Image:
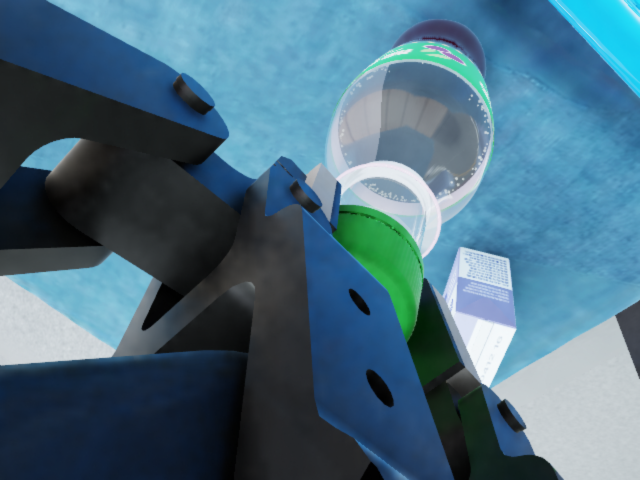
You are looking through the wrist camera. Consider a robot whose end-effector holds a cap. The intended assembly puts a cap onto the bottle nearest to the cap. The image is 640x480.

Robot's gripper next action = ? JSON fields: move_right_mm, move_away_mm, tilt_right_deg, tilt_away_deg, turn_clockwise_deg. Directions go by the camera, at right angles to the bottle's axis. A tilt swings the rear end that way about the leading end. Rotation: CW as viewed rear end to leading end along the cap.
{"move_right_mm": 1.6, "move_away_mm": 2.8, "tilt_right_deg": -1, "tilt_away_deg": 2, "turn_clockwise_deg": 0}
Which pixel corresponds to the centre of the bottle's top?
(367, 251)
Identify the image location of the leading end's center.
(353, 267)
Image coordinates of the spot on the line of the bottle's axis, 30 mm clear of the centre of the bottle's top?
(337, 330)
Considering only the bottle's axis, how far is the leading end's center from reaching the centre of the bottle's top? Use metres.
0.012 m
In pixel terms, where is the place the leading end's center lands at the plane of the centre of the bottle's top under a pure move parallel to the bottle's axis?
(364, 239)
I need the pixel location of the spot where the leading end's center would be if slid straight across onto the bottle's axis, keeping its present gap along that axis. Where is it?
(356, 279)
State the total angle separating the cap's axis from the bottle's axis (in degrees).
2°
